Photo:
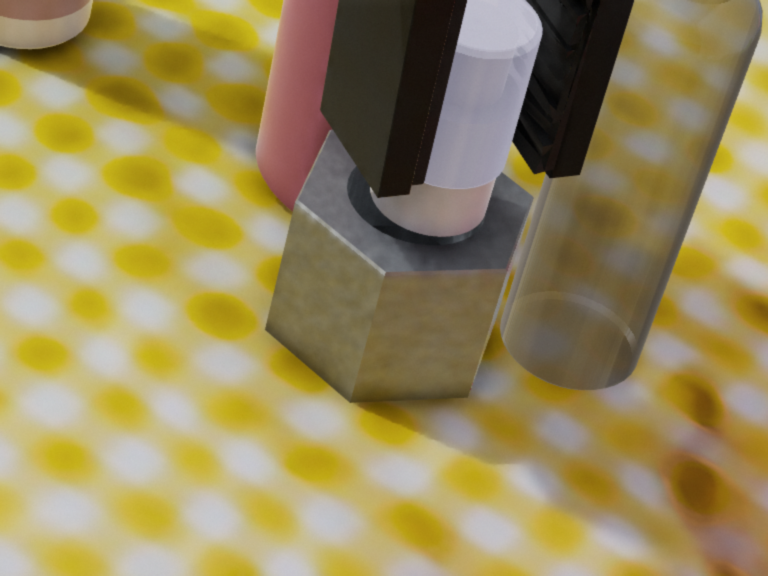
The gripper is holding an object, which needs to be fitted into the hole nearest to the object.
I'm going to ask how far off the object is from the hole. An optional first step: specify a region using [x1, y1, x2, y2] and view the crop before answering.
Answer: [210, 0, 570, 360]
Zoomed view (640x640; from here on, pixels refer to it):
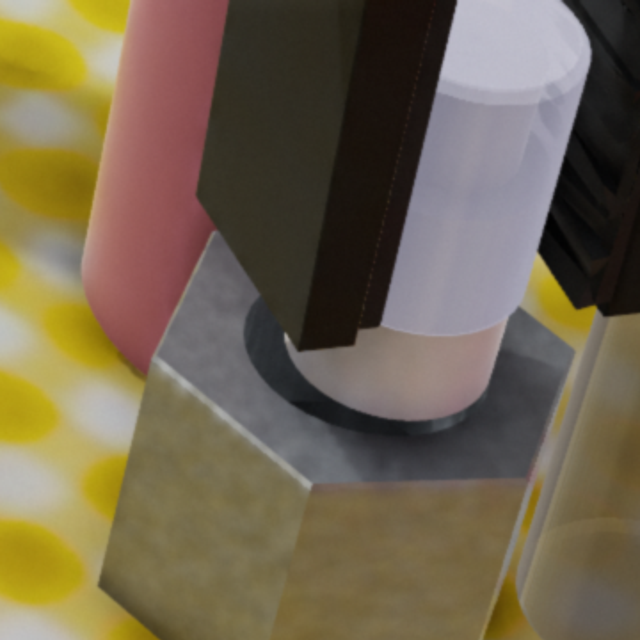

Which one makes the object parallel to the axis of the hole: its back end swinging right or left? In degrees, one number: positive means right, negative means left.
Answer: 0.0

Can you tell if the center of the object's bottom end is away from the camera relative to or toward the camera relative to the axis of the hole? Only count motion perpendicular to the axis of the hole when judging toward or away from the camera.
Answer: toward

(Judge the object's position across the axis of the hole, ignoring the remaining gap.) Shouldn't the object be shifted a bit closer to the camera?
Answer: No

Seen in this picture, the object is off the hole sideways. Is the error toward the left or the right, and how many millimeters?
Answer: Toward the right, 2.1 mm

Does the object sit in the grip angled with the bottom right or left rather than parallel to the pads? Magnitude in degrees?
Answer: 0.6° right

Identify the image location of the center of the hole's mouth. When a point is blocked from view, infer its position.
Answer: (367, 351)

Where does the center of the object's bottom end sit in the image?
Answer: (388, 349)

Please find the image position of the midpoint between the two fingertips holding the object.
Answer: (428, 245)

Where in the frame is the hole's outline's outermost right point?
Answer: (490, 385)

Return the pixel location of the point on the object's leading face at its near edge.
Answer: (370, 414)

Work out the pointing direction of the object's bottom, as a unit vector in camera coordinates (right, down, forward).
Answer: [-0.20, 0.73, 0.66]

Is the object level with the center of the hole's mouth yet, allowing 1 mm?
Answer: no

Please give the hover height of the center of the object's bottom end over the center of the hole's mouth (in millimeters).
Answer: 3.0

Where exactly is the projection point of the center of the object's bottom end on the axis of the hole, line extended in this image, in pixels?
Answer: (373, 331)

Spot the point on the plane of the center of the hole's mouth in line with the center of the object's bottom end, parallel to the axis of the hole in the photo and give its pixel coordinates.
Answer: (382, 370)
